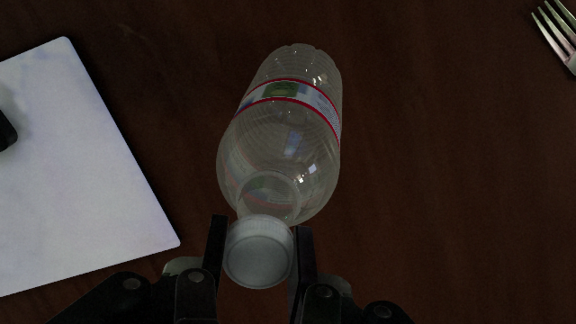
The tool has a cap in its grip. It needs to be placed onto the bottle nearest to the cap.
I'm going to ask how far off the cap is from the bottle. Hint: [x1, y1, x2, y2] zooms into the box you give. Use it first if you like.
[190, 150, 330, 290]
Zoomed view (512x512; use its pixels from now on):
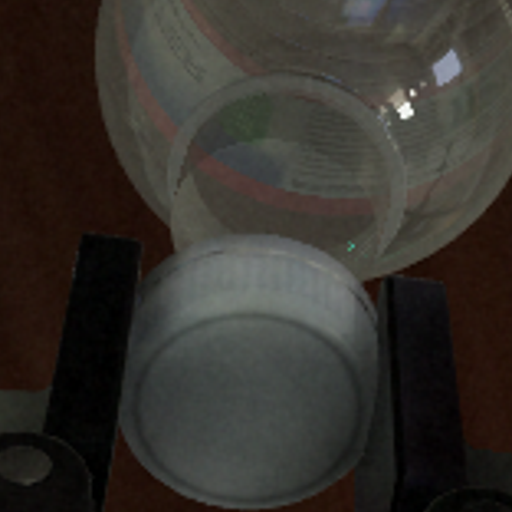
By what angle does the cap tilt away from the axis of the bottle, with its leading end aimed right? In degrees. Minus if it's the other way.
-7
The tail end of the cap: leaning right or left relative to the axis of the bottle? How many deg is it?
7° right
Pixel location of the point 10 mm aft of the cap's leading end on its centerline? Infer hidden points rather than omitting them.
(248, 399)
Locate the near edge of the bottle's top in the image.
(297, 141)
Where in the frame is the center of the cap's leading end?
(250, 344)
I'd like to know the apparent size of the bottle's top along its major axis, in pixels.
211
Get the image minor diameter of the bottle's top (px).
180
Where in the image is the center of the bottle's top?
(273, 232)
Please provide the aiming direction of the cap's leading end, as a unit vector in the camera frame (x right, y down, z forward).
[-0.03, -0.43, 0.90]
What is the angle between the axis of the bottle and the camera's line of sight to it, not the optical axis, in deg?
32
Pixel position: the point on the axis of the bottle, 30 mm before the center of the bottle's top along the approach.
(233, 384)
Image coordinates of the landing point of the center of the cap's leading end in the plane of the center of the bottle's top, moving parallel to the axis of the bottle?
(272, 262)
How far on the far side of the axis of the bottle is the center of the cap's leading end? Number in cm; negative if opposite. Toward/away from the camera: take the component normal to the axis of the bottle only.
0.41
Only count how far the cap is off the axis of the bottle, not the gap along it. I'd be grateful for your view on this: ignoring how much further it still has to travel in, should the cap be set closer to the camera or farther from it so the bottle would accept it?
closer
